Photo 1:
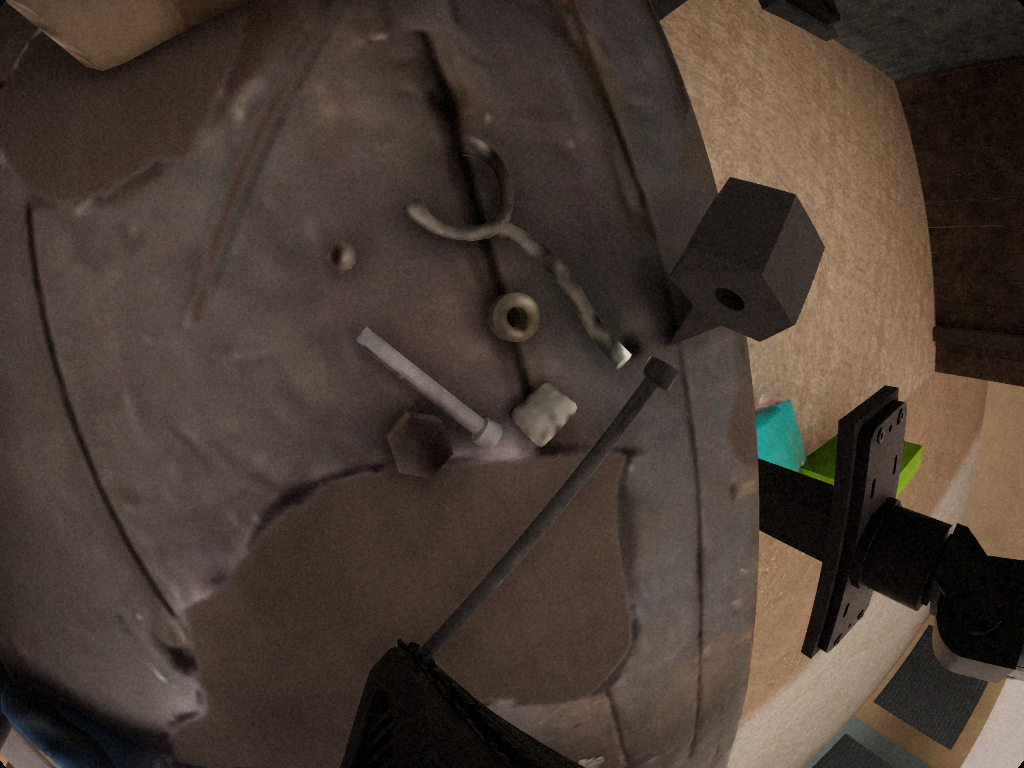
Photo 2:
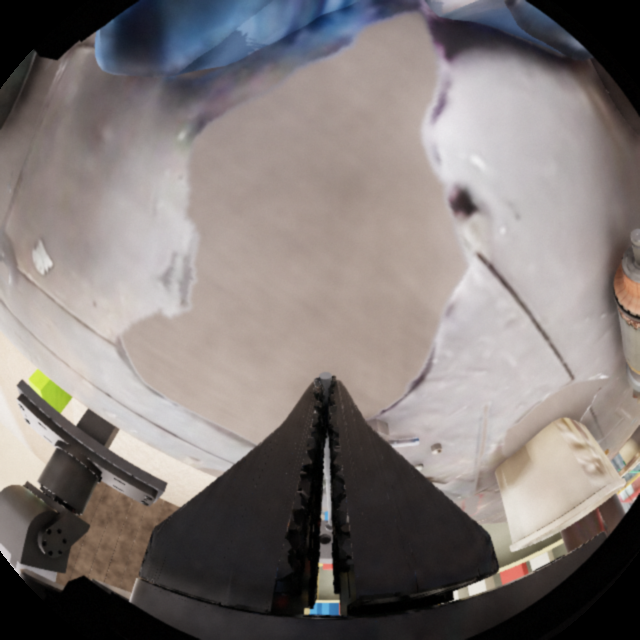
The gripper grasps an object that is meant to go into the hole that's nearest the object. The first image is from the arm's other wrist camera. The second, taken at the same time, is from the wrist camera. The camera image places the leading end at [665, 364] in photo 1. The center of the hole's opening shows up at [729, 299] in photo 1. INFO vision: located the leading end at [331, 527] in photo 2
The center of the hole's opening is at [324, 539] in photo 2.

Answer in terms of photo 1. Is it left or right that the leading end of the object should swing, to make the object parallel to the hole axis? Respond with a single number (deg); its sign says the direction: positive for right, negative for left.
-4
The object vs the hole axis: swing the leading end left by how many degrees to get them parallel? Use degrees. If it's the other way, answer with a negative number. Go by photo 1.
4
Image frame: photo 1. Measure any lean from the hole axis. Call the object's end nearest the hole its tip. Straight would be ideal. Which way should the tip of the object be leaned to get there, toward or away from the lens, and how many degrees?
Away from the lens, 5°
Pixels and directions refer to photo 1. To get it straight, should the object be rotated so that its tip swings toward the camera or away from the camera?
Away from the camera
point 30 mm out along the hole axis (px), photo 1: [672, 403]
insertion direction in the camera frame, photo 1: [0.56, -0.82, 0.08]
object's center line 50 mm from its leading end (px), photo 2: [329, 490]
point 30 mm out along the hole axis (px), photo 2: [322, 528]
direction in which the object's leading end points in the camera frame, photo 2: [0.06, 0.91, 0.40]
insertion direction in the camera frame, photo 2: [0.06, 0.86, 0.51]
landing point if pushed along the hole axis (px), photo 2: [332, 535]
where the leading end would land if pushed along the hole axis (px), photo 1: [709, 285]
